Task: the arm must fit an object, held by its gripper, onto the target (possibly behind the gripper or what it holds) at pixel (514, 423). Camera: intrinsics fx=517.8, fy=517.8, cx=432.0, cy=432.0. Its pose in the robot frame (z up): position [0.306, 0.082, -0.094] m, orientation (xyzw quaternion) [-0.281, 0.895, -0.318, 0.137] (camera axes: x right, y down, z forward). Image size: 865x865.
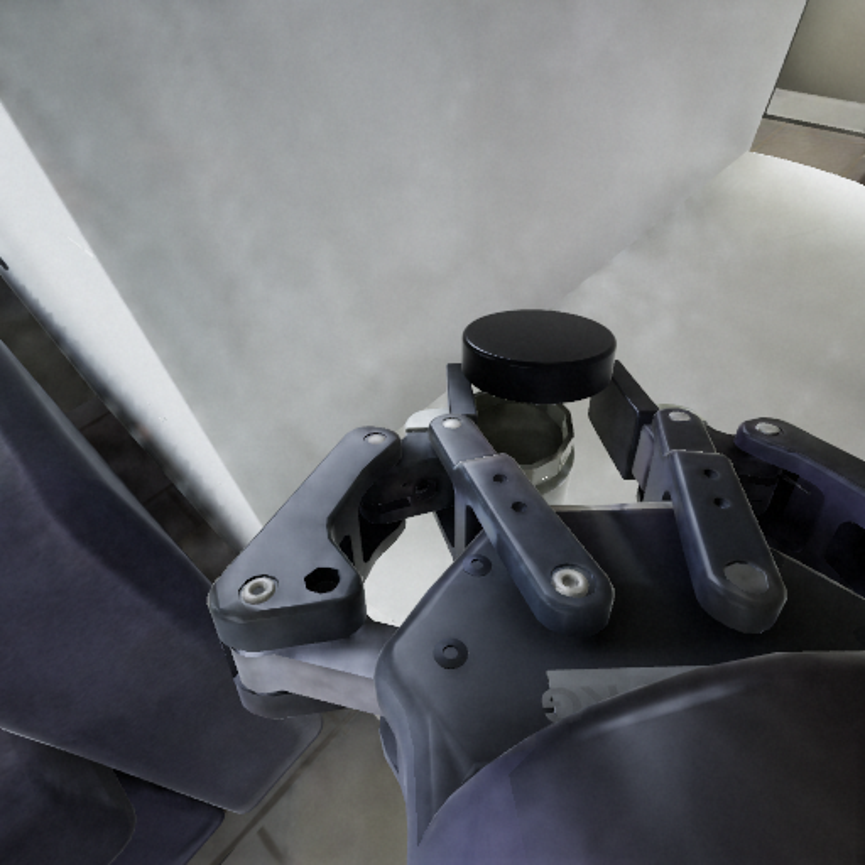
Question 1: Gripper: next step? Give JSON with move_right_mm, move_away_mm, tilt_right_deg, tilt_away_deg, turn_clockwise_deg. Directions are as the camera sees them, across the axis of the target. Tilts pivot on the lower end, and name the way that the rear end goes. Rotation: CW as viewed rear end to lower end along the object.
{"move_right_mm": -4.7, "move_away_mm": -4.2, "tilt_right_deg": 1, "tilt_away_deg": -18, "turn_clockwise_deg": 0}
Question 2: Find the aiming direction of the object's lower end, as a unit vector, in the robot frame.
[-0.15, 0.27, -0.95]
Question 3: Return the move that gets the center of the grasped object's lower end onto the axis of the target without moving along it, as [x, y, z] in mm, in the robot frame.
[2.4, 5.8, 0.0]
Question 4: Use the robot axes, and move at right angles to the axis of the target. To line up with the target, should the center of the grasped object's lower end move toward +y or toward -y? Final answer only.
+y
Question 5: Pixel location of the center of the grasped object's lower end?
(534, 369)
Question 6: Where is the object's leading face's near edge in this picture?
(532, 404)
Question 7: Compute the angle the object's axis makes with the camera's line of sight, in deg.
65.4
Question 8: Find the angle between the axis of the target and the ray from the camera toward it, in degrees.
41.4
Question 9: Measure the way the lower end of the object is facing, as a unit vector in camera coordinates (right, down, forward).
[0.02, 0.85, 0.53]
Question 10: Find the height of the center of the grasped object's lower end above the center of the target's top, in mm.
21
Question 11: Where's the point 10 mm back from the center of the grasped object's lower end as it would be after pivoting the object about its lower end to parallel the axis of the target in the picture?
(537, 344)
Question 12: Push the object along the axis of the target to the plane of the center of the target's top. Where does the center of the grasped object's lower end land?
(529, 415)
